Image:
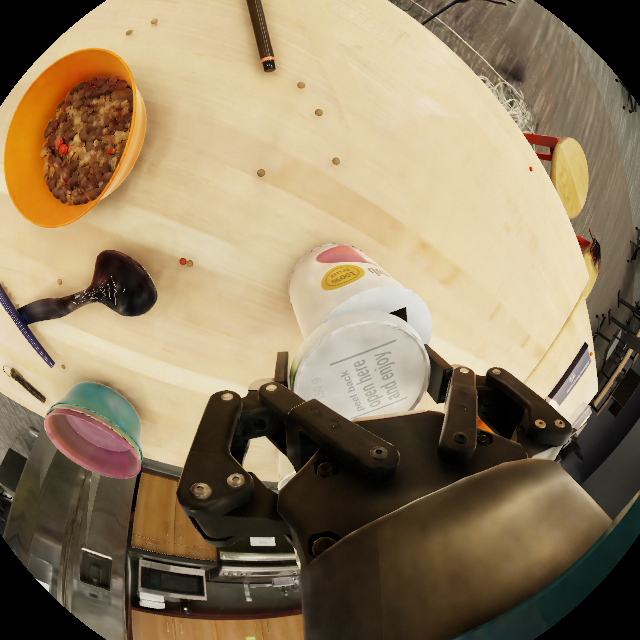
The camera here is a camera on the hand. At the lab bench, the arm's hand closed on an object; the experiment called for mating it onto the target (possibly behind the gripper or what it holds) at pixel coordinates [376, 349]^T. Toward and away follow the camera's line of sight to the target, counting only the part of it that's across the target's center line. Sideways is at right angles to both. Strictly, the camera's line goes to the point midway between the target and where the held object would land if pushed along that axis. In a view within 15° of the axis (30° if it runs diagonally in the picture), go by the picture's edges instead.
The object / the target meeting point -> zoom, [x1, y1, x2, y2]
[220, 130, 520, 430]
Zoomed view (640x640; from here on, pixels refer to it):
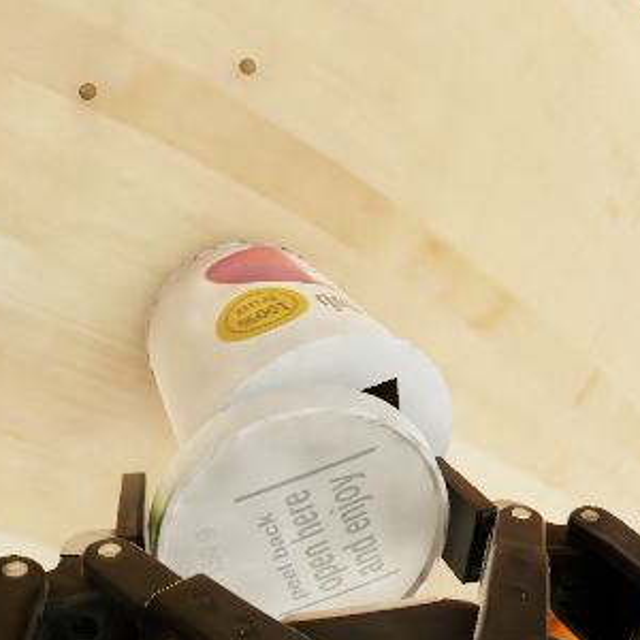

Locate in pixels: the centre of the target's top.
(333, 467)

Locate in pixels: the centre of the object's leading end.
(301, 531)

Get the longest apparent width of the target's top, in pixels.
284

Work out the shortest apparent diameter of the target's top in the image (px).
205

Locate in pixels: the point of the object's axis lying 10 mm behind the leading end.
(311, 552)

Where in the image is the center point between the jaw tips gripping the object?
(281, 480)

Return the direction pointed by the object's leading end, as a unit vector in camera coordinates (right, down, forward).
[-0.10, -0.32, 0.94]

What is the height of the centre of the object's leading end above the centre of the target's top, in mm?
10

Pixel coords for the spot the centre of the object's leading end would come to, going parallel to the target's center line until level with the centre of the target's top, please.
(289, 507)

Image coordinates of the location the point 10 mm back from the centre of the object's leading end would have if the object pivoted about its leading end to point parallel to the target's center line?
(315, 558)

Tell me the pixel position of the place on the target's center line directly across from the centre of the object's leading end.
(348, 489)

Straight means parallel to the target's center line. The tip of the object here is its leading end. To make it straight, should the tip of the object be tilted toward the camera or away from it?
The tip should be tilted 14° toward the camera.

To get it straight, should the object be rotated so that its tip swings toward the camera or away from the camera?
Toward the camera

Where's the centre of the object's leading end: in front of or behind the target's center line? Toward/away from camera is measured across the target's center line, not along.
Behind

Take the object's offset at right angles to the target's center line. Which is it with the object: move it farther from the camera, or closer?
Move it closer to the camera, 5 mm.

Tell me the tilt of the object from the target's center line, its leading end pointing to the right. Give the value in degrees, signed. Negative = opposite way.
0
